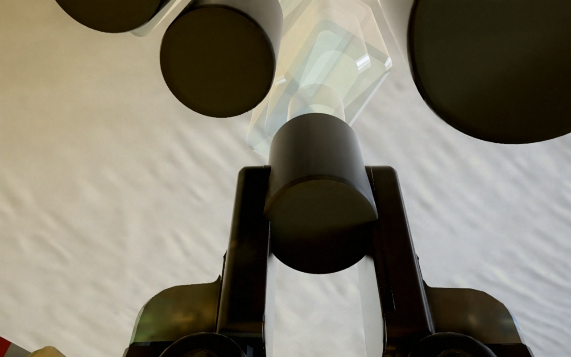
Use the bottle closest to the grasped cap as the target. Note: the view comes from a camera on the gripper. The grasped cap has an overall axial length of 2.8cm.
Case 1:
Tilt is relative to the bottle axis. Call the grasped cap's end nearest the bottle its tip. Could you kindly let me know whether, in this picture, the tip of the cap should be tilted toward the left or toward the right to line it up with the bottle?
The tip should be tilted toward the right.
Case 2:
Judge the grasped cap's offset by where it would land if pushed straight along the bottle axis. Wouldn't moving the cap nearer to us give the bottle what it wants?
Yes
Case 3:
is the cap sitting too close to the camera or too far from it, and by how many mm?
too far from the camera, 4.8 mm
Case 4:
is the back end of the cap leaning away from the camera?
no
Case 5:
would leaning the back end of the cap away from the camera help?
yes
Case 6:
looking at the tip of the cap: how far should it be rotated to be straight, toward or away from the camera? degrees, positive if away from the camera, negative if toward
-2°
